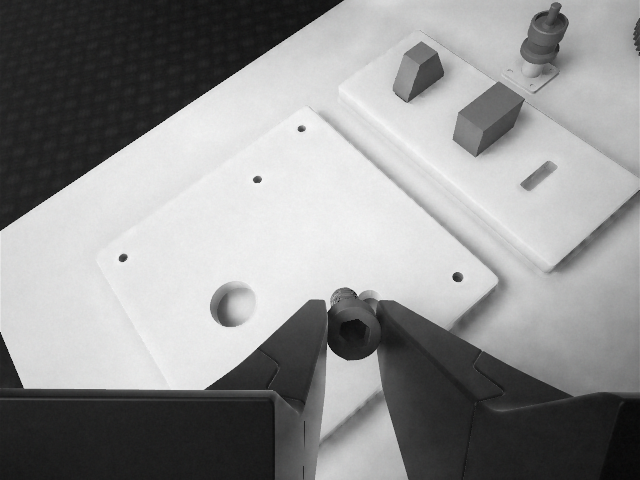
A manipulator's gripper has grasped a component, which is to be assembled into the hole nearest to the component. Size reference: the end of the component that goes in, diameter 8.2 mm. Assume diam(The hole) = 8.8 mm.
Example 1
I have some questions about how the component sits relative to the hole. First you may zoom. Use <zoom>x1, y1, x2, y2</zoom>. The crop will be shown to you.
<zoom>260, 220, 450, 410</zoom>
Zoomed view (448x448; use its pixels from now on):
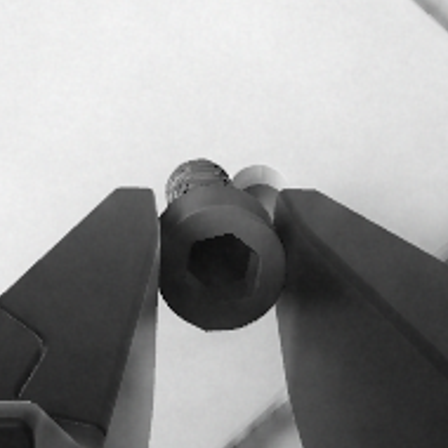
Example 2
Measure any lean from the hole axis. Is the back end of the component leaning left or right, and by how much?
Right, 3°
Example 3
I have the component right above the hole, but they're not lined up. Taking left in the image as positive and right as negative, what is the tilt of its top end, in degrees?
-3°
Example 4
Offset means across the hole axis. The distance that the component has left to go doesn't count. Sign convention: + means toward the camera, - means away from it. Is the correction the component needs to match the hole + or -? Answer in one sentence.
The correction is -.
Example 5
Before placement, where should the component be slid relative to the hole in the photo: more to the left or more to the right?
It should be slid more to the right.
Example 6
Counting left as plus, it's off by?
7.9 mm
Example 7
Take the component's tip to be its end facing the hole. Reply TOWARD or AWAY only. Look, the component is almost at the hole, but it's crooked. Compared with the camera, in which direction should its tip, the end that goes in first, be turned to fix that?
TOWARD
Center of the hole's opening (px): [258, 193]
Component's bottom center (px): [198, 190]
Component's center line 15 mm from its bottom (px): [209, 228]
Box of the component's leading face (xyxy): [164, 157, 231, 222]
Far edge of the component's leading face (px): [193, 157]
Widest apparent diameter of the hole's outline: 61 px
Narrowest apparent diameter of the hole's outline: 58 px
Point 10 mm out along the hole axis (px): [256, 172]
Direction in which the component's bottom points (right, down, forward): [-0.03, -0.14, 0.99]
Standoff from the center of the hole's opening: 24.8 mm
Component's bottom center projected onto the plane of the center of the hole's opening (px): [212, 240]
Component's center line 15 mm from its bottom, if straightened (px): [186, 149]
